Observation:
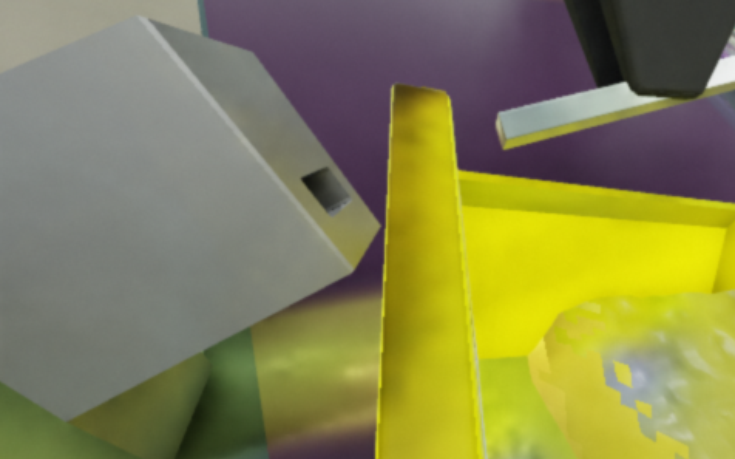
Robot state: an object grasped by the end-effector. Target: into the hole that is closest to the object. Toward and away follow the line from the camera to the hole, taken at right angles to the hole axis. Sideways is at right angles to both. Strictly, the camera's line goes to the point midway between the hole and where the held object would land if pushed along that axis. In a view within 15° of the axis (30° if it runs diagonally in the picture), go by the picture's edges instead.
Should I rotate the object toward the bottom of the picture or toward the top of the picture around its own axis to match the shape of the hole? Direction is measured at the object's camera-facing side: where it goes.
Down

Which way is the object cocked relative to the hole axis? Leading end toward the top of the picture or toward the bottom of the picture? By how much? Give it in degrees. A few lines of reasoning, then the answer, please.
Leading end at x=500, y=132
50 mm back along its center line: x=733, y=74
If it were straight, that would be at x=727, y=18
The difference has a component of 54.0 px toward the bottom of the picture
At about 5.39 px/mm, that's 54.0 / 5.39 = 10.0 mm
Its back end leans asin(10.0 / 50) = 12° that way, so its leading end points toward the top of the picture
Answer: Up, 12°

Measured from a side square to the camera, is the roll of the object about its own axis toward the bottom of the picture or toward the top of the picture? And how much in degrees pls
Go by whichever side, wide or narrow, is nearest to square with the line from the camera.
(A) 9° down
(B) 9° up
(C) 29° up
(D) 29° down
B

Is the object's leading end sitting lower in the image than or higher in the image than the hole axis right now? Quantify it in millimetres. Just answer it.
Lower, 4.0 mm

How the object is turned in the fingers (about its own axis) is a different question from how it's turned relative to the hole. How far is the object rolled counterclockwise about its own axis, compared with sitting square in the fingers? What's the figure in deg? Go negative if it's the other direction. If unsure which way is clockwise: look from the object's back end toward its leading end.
-6

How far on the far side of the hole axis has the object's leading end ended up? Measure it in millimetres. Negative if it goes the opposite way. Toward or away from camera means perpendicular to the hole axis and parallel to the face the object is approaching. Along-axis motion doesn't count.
1.1
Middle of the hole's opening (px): x=329, y=190
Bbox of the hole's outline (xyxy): [299, 166, 352, 218]
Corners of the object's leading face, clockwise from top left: x=498, y=111, x=506, y=139, x=502, y=150, x=495, y=127
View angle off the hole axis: 73°
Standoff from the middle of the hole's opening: 30.5 mm
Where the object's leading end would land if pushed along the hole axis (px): x=346, y=210
